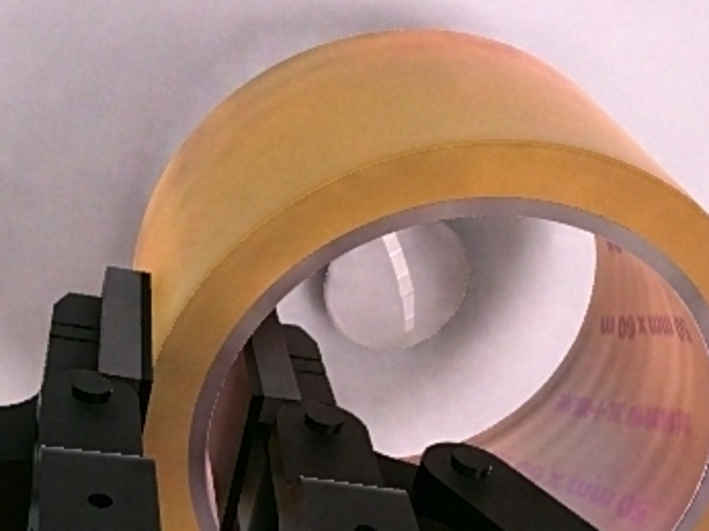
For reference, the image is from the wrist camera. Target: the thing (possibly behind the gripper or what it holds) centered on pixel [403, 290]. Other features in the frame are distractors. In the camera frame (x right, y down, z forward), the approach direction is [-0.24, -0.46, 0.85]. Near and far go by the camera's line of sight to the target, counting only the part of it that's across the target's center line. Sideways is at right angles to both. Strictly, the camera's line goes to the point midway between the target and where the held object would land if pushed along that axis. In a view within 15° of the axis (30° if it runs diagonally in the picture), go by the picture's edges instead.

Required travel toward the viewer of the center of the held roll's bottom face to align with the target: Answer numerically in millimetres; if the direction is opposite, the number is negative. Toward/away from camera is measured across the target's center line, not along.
-9
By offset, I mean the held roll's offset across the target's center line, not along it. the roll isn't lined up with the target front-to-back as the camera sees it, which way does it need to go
back, away from the camera
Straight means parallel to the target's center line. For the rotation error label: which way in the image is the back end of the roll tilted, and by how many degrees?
Left, 7°
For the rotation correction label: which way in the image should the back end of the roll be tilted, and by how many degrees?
Right, 7°
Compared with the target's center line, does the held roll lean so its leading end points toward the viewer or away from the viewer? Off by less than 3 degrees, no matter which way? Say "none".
Away
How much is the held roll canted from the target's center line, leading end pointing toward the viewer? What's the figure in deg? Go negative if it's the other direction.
-6
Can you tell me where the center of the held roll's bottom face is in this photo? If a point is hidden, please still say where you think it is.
(393, 285)
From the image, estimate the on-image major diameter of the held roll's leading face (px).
527
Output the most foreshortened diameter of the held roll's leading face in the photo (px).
463
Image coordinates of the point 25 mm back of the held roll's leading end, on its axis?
(421, 351)
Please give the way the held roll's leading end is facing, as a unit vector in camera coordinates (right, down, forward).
[-0.09, -0.47, 0.88]
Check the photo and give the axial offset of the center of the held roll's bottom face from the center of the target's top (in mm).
11
